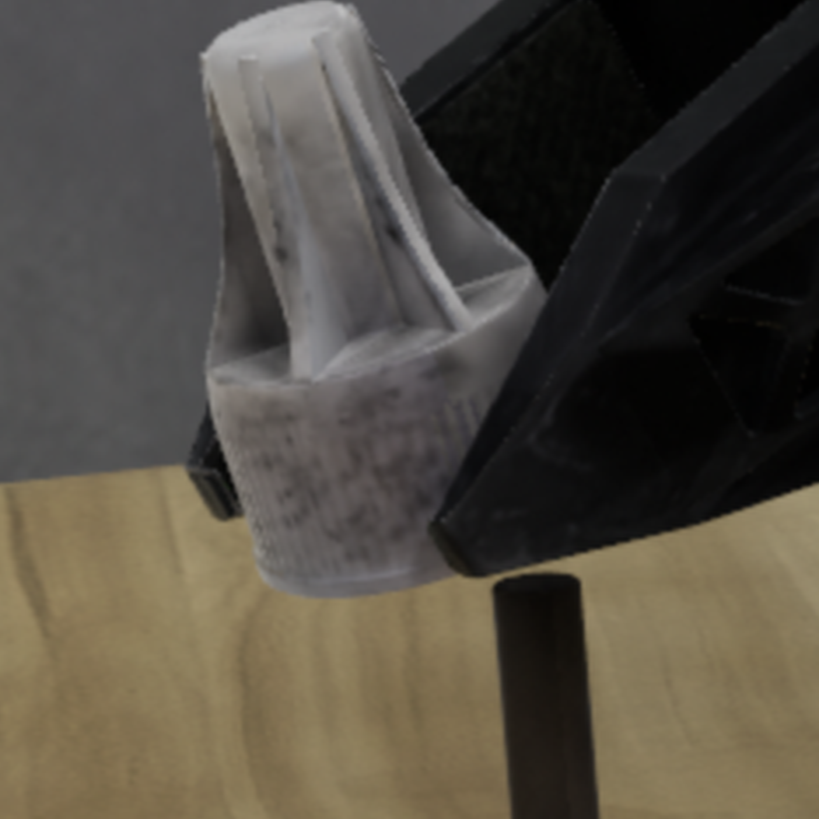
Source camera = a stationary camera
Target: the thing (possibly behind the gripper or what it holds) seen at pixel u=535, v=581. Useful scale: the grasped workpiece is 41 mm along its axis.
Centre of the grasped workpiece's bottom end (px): (432, 517)
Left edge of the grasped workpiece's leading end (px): (258, 567)
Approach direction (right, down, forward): [0.11, 0.97, 0.21]
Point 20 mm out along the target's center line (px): (513, 329)
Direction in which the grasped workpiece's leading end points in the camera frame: [0.32, 0.90, 0.30]
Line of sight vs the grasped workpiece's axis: 70°
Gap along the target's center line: 6.4 mm
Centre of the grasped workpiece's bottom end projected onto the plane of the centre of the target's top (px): (439, 598)
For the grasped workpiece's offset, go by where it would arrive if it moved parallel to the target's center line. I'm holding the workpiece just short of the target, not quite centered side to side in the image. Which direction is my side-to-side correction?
Rightward.
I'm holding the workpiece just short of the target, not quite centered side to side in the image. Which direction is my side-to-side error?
Leftward.
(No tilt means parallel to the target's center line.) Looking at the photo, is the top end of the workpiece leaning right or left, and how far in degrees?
Left, 12°
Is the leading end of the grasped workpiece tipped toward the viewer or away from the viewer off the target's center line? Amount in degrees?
7° away
